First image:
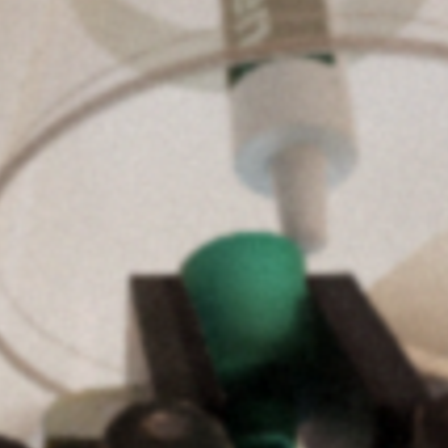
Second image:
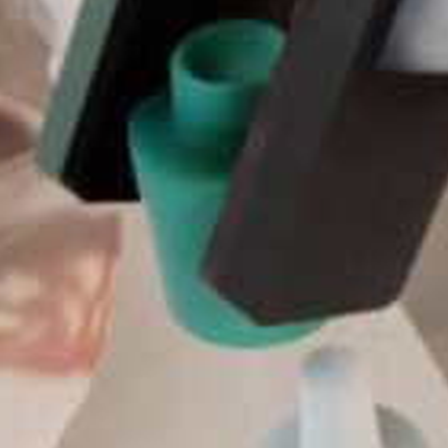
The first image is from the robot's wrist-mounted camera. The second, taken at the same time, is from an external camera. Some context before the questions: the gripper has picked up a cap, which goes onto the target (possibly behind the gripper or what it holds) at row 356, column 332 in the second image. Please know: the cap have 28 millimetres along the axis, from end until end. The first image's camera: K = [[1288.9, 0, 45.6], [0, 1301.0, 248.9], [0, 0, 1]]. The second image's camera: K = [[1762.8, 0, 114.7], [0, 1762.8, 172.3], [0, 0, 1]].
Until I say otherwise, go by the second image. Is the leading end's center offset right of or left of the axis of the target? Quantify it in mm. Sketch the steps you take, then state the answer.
Leading end at (259, 285), target at (332, 356)
Gap along the axis ≈ 2.9 mm
Pushed straight on, it lands at (261, 307)
Its miss has a component of 65.7 px left
Scale that way ≈ 10.67 px/mm
Offset = 65.7 / 10.67 = 6.2 mm
So: Left, 6.2 mm
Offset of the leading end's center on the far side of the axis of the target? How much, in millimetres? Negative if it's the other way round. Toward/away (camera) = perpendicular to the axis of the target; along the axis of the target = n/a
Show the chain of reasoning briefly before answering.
The second image: leading end at (259, 285), target at (332, 356)
The first image: leading end at (239, 267), target at (307, 252)
Let g be the gap along the axis, d the offset away from the second image's camera, and s the offset to the right in the second image
s ≈ -6.2 mm
In the second image it looks 7.1 mm out along the axis: 0.69 g + 0.72 d + 0.02 s = 7.1
In the first image it looks 0.9 mm out along the axis: 0.82 g - 0.48 d - 0.32 s = 0.9
Solving: g = 2.9 mm, d = 7.2 mm
So: 7.2
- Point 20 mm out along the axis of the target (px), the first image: (324, 381)
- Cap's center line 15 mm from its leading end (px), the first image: (248, 364)
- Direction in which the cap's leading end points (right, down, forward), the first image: [0.01, -0.81, 0.59]
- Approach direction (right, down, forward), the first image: [0.01, -0.81, 0.59]
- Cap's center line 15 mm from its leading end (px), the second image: (244, 165)
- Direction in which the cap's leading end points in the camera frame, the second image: [0.14, 0.76, 0.64]
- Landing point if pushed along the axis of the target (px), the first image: (237, 249)
